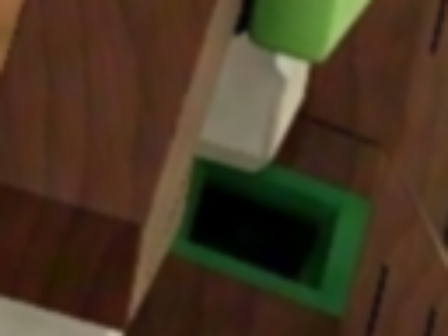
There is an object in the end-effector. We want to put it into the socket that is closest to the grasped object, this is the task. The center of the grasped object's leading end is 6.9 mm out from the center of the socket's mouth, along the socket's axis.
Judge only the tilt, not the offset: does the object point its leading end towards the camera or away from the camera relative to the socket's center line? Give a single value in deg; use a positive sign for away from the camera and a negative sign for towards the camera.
2
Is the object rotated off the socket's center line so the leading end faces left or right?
Right
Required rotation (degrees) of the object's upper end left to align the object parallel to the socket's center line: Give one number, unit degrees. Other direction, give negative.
-10
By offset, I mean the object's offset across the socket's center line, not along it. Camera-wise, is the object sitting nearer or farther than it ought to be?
farther
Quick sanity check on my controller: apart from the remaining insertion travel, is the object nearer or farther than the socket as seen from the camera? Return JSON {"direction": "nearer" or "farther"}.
{"direction": "farther"}
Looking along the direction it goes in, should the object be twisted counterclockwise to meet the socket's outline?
Yes.
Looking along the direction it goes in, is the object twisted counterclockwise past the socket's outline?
No.
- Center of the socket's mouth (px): (259, 222)
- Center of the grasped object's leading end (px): (225, 139)
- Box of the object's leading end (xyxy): [163, 98, 286, 180]
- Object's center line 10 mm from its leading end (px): (240, 58)
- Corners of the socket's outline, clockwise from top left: (205, 159), (334, 209), (314, 286), (182, 235)
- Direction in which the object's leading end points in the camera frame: [-0.18, 0.76, 0.62]
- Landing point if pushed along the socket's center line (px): (202, 191)
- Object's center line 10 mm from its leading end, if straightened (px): (258, 62)
